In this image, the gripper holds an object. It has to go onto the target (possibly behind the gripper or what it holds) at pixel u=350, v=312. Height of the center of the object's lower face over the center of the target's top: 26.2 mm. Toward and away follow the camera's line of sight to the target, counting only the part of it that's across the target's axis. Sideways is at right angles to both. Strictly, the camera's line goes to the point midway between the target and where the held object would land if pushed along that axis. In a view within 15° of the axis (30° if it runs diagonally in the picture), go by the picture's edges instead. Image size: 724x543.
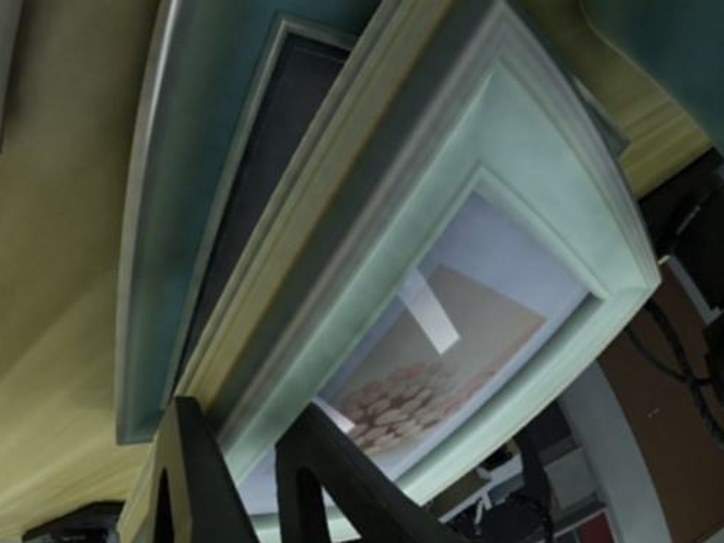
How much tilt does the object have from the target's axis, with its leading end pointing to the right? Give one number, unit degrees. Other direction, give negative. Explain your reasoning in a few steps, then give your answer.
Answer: Leading end at [387, 399]
20 mm back along its center line: [414, 449]
If it were straight, that would be at [410, 454]
The difference has a component of 5.3 px to the right
At about 3.15 px/mm, that's 5.3 / 3.15 = 1.7 mm
Its tail end leans asin(1.7 / 20) = 5° that way, so its leading end points to the left
Answer: -5

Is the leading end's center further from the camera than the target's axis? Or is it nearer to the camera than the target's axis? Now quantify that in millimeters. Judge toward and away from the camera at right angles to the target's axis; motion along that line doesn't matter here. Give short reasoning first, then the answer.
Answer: Leading end at [387, 399], target at [350, 312]
Gap along the axis ≈ 26.2 mm
Pushed straight on, it lands at [359, 334]
Its miss has a component of 23.7 px further from the camera
Scale that way ≈ 1.35 px/mm
Offset = 23.7 / 1.35 = 17.6 mm
Answer: 17.6 mm further

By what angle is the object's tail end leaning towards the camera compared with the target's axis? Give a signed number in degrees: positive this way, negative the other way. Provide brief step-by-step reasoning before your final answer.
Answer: If it were straight, the object would be seen about 74° from end-on
It's seen about 64° from end-on
Its tail end leans 74 - 64 = 10° nearer to the camera, so its leading end points further from the camera
Answer: 10

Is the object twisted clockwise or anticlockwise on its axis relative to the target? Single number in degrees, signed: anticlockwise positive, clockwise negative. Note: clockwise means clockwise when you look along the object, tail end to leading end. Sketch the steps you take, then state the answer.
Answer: Across its leading end, its midline runs from [263, 518] to [583, 158]
Matched to the target, that would run from [295, 513] to [555, 127]
So it's rolled about 11° clockwise
Answer: -11
